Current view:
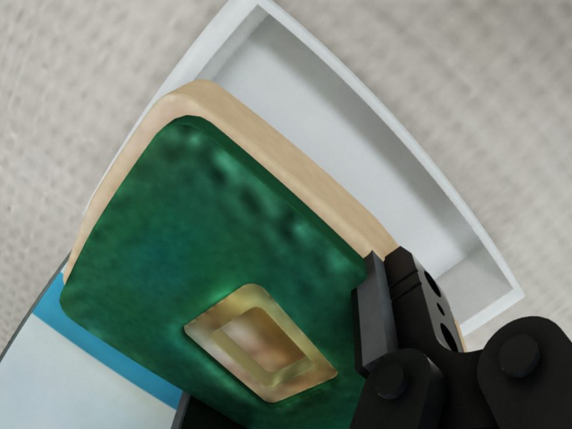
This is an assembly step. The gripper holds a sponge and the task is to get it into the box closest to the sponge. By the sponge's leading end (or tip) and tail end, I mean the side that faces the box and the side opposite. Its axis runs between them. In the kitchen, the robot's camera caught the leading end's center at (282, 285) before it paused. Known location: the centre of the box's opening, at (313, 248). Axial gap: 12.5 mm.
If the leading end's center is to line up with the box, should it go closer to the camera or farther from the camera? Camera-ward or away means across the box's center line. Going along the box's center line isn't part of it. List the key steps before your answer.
Leading end at (282, 285), box at (313, 248)
Gap along the axis ≈ 12.5 mm
Pushed straight in, it lands at (285, 262)
Its miss has a component of 16.4 px farther from the camera
Scale that way ≈ 2.62 px/mm
Offset = 16.4 / 2.62 = 6.3 mm
So: Closer
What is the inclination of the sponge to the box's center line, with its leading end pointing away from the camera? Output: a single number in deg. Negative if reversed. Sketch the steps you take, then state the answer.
If it were straight, the sponge would be seen about 37° from end-on
It's seen about 38° from end-on
Its tail end leans 38 - 37 = 1° farther from the camera, so its leading end points closer to the camera
So: -1
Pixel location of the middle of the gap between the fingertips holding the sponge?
(292, 338)
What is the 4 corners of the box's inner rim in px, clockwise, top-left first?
(258, 3), (513, 290), (338, 395), (95, 215)
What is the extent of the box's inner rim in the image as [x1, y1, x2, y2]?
[95, 3, 513, 395]
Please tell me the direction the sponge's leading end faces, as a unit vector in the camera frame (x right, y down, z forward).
[0.13, -0.64, 0.76]
